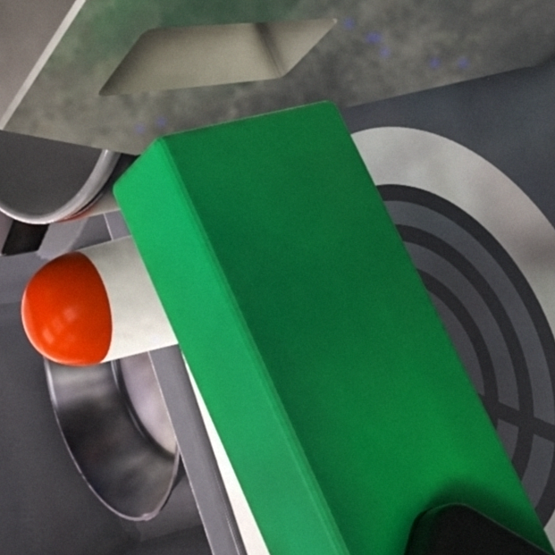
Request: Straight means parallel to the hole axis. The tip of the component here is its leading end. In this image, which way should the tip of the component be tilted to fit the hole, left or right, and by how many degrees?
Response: Right, 2 degrees
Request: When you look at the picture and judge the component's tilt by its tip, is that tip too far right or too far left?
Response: The tip is too far left.
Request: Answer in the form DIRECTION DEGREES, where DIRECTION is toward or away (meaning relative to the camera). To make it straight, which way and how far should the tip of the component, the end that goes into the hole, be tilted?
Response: away 3
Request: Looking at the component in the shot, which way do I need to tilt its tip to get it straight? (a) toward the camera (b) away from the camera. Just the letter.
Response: b
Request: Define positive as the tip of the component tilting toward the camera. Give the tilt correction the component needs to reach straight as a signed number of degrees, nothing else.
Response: -3
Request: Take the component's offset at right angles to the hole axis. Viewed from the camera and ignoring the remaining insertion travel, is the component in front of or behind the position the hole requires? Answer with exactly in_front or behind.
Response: behind
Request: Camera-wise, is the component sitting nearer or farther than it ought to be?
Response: farther
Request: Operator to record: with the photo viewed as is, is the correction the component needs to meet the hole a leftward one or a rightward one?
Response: Rightward
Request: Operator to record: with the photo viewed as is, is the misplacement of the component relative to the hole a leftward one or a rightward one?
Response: Leftward
